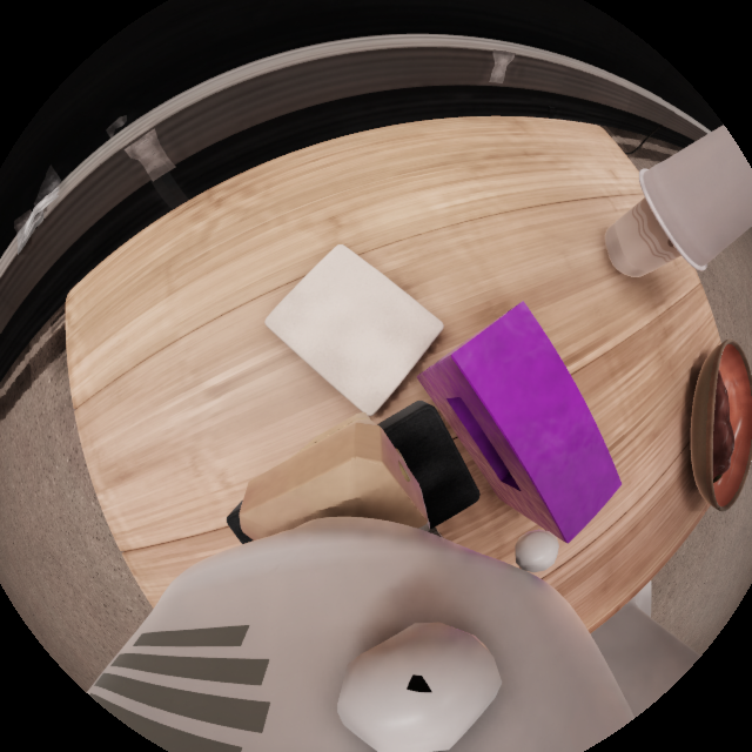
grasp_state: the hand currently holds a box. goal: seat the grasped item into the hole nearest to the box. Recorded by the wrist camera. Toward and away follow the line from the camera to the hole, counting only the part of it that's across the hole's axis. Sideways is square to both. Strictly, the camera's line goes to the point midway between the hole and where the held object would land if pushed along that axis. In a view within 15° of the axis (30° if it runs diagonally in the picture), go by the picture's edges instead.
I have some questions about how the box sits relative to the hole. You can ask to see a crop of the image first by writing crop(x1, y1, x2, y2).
crop(400, 340, 600, 540)
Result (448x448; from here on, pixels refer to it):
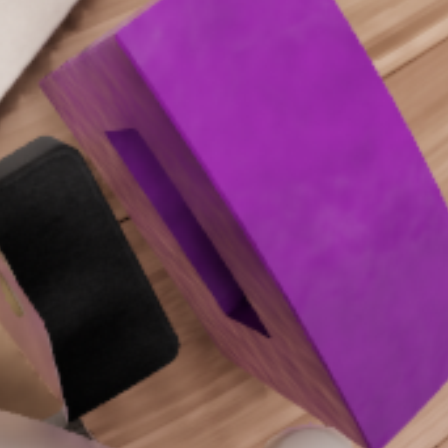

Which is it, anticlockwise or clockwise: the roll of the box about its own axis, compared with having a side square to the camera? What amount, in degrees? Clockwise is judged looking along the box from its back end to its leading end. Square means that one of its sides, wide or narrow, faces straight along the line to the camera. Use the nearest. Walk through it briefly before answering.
Across its leading end, its midline runs from [64, 137] to [168, 328]
Square to the camera, that would run from [58, 139] to [180, 338]
So it's rolled about 22° clockwise
So: Clockwise, 22 degrees

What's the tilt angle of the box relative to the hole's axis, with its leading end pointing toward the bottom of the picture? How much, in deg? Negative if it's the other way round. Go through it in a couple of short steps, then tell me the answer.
Leading end at [120, 238]
20 mm back along its center line: [49, 281]
If it were straight, that would be at [53, 288]
The difference has a component of 7.8 px toward the top of the picture
At about 4.1 px/mm, that's 7.8 / 4.1 = 1.9 mm
Its back end leans asin(1.9 / 20) = 5° that way, so its leading end points toward the bottom of the picture
So: 5

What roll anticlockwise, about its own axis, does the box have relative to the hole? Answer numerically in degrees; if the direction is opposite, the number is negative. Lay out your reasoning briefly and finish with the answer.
Across its leading end, its midline runs from [64, 137] to [168, 328]
Matched to the hole, that would run from [61, 136] to [172, 332]
So it's rolled about 6° clockwise
So: -6

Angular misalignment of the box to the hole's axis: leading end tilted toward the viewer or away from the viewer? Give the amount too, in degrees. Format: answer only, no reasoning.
Toward, 1 degree

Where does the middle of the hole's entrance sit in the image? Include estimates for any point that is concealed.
[187, 233]

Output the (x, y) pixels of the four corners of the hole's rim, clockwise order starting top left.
[102, 131], [136, 127], [273, 340], [224, 315]

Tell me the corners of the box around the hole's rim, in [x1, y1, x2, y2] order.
[102, 127, 273, 340]

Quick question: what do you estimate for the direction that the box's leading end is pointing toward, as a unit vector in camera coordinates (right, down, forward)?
[0.86, -0.50, 0.03]

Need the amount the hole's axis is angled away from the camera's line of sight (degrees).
76 degrees

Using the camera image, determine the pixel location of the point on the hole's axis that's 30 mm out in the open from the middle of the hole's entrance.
[89, 310]

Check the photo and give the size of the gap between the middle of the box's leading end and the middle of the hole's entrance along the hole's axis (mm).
13.7 mm

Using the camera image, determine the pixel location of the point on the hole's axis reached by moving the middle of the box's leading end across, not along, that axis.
[143, 268]

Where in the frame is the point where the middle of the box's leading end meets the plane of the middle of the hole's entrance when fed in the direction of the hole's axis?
[163, 204]
